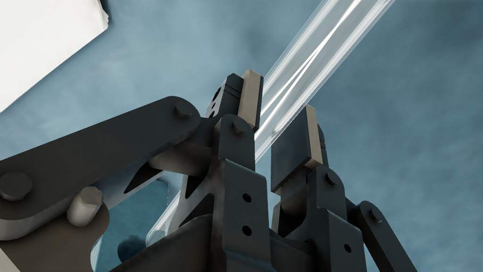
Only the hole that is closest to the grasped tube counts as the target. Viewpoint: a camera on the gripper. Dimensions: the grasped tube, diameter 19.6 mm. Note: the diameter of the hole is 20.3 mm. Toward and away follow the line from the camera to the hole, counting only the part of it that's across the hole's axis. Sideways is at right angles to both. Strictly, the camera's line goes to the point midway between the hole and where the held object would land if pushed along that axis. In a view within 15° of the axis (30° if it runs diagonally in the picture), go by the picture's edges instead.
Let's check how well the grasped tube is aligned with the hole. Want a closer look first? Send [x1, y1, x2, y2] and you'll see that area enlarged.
[100, 132, 240, 272]
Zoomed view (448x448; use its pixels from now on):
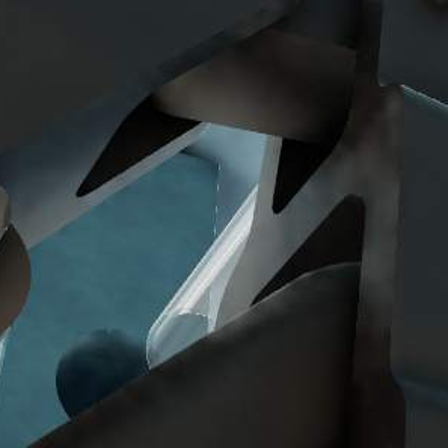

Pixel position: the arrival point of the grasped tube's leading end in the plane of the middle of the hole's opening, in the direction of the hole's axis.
(176, 386)

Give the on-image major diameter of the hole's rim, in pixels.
120 px

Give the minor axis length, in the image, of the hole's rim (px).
108 px

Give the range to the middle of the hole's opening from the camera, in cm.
21.7 cm

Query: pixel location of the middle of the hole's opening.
(115, 383)

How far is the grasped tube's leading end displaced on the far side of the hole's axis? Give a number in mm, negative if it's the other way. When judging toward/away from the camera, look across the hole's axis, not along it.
7

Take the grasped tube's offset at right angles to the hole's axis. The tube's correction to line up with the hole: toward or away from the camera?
Toward

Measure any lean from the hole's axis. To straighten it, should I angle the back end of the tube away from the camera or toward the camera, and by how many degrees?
Toward the camera, 5 degrees

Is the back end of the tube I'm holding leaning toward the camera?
No.

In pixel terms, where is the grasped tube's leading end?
(199, 359)

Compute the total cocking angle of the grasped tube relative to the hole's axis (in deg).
5 degrees
